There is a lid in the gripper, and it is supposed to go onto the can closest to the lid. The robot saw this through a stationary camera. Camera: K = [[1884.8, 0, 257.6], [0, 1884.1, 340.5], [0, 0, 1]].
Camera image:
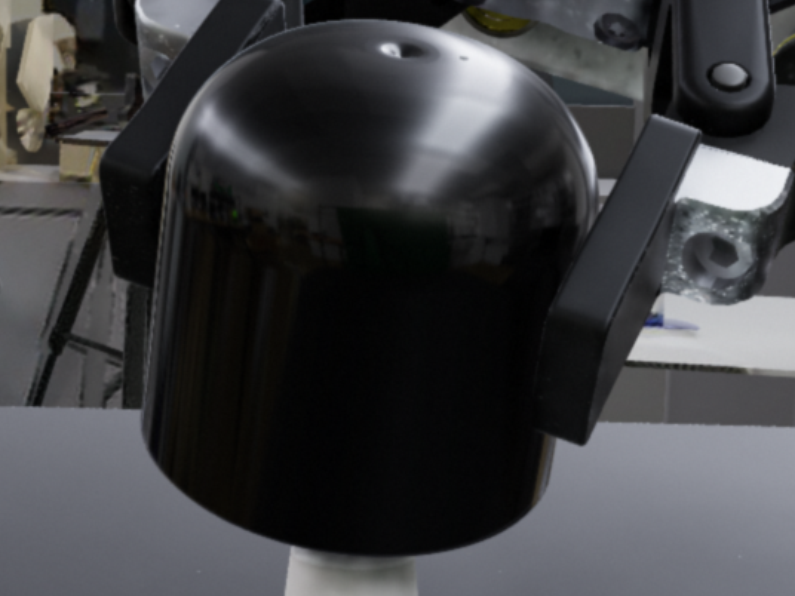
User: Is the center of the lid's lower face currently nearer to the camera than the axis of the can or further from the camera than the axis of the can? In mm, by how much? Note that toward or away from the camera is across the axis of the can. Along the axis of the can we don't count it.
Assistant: further, 9.6 mm
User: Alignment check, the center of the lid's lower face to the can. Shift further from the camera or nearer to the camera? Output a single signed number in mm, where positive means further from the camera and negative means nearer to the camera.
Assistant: -9.6
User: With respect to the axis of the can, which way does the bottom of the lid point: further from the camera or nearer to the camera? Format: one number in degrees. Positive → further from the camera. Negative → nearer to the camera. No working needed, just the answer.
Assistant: +20.5
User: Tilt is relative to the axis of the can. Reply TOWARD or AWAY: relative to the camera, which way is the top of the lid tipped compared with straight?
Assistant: TOWARD
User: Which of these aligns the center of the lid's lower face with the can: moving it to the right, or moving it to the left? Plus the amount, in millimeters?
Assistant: right, 1.3 mm
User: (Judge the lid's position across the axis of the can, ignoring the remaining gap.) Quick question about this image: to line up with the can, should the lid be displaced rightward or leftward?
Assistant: It should be displaced rightward.
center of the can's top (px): (352, 543)
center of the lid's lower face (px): (345, 434)
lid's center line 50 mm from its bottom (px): (399, 75)
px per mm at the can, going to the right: 8.0
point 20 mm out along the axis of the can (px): (357, 387)
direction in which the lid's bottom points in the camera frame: [-0.10, 0.86, 0.50]
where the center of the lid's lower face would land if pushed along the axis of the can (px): (343, 524)
